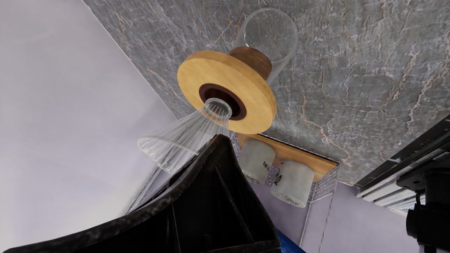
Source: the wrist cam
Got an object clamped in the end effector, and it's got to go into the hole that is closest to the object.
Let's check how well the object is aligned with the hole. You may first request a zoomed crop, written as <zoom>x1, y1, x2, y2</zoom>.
<zoom>160, 40, 280, 160</zoom>
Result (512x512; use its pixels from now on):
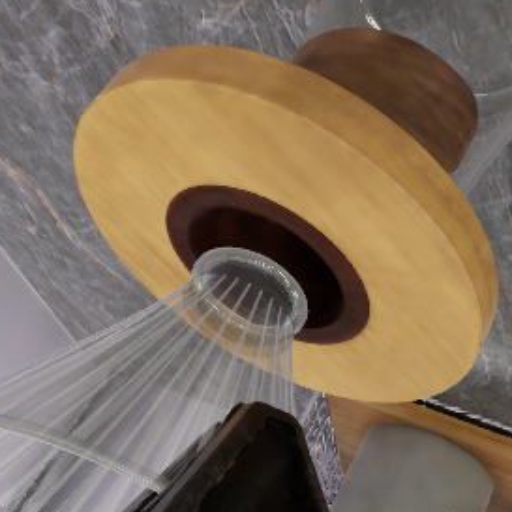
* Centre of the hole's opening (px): (264, 272)
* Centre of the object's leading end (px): (251, 291)
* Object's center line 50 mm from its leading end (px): (170, 441)
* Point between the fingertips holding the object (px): (215, 416)
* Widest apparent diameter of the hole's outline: 174 px
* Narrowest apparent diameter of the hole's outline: 86 px
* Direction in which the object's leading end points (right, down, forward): [0.36, -0.76, 0.54]
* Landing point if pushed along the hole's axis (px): (259, 278)
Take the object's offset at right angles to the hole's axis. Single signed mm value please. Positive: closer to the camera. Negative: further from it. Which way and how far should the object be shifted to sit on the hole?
3.7
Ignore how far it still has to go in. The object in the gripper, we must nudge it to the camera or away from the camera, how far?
To the camera, 3.7 mm.
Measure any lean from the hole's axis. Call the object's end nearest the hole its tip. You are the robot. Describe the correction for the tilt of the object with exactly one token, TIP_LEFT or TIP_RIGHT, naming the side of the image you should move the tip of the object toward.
TIP_RIGHT
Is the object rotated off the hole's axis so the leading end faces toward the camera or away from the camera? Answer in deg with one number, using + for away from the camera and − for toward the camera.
9
